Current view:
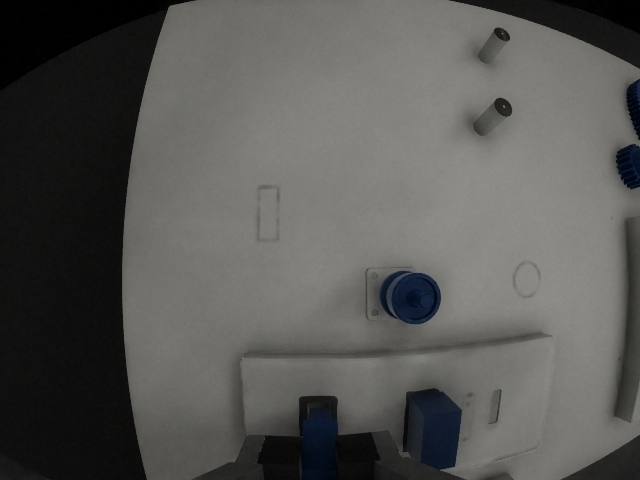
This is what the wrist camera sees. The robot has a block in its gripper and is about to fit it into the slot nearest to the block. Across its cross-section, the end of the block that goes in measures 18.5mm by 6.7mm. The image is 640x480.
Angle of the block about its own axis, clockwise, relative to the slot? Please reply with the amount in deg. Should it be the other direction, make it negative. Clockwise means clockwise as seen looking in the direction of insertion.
1
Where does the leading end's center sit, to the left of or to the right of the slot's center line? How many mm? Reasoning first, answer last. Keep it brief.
Leading end at (319,431), slot at (318,428)
Gap along the axis ≈ 3.1 mm
Pushed straight in, it lands at (319,427)
Its miss has a component of 1.2 px right
Scale that way ≈ 3.03 px/mm
Offset = 1.2 / 3.03 = 0.4 mm
So: 0.4 mm right
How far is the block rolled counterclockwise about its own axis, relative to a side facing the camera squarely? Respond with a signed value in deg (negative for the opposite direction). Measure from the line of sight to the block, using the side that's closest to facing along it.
-1
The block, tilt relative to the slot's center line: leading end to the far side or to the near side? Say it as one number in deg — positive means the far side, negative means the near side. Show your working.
If it were straight, the block would be seen about 28° from end-on
It's seen about 33° from end-on
Its tail end leans 33 - 28 = 5° to the far side, so its leading end points to the near side
So: -5
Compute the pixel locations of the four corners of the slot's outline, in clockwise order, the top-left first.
(306,402), (329,402), (329,451), (307,452)
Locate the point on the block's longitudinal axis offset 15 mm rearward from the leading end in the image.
(319,458)
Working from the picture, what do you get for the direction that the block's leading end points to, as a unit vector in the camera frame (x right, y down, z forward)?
[0.00, 0.02, 1.00]
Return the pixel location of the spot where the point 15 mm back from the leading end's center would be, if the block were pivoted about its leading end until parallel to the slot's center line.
(319,455)
